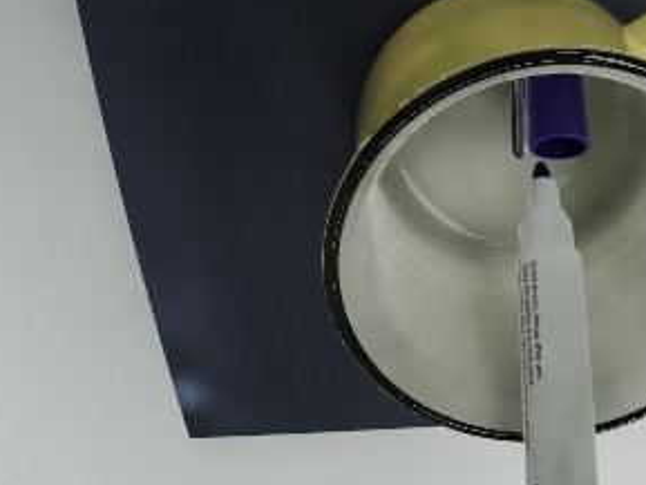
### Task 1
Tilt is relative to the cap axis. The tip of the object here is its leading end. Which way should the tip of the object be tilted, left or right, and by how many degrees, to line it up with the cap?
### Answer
Right, 1.6 degrees
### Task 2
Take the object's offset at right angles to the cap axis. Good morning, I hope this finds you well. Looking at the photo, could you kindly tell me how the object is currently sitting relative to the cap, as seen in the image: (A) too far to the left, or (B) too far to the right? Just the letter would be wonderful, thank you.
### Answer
A
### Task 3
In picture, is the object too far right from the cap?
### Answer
No
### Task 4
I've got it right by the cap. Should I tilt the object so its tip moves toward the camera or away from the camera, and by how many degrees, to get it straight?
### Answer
Tip toward the camera, 14.8°
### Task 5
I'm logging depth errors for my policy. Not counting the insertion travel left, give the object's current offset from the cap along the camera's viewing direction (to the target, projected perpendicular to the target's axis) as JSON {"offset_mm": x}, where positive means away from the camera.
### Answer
{"offset_mm": -3.0}
